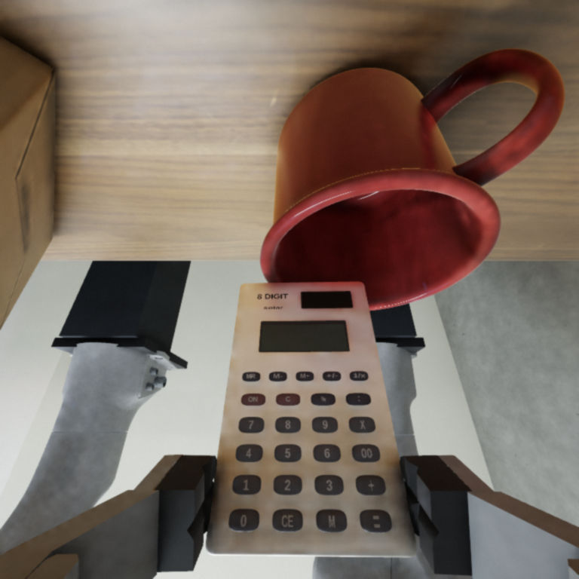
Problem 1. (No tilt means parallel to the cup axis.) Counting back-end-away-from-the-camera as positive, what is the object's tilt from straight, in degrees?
-6 degrees
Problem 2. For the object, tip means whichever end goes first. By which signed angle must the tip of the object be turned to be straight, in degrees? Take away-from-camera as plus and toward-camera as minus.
-6°
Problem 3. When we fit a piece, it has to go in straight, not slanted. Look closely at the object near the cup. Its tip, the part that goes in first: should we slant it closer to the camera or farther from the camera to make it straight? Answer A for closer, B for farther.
A
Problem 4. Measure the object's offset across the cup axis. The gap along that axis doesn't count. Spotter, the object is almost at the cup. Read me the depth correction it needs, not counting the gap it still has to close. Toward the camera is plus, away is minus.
+5.7 mm
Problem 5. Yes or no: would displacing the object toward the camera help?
Yes
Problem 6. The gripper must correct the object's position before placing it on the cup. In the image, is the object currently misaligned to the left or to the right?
To the left
